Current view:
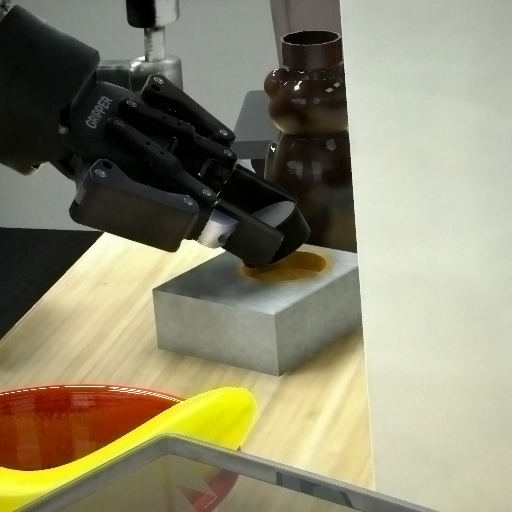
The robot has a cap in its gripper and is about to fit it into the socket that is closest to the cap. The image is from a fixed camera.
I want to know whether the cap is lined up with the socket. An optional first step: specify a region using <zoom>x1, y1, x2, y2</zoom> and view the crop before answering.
<zoom>200, 160, 370, 330</zoom>
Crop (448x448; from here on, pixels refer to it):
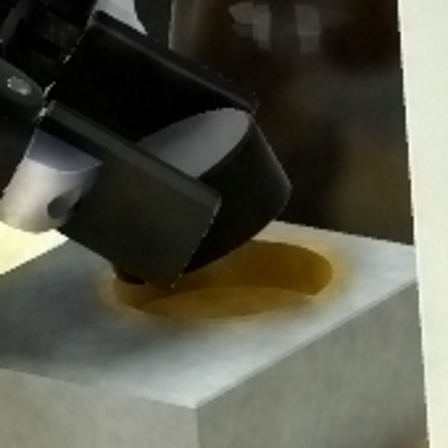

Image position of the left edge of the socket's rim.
(111, 286)

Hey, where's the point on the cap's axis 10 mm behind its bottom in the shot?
(180, 188)

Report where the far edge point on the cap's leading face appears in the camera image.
(200, 195)

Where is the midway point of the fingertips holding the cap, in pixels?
(218, 197)

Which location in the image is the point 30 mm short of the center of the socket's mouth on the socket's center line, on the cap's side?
(211, 135)

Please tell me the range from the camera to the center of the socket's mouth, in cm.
100.1 cm

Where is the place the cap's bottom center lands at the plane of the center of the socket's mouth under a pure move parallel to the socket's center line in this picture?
(207, 279)

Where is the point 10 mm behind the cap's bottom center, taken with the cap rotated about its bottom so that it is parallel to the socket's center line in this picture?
(199, 182)

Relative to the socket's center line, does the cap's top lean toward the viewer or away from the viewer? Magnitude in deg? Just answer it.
1 degree toward

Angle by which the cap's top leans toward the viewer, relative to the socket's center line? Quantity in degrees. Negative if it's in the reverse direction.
1

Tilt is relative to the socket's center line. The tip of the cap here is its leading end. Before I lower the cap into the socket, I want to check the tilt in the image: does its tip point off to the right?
Yes

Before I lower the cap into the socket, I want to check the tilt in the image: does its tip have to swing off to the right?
No
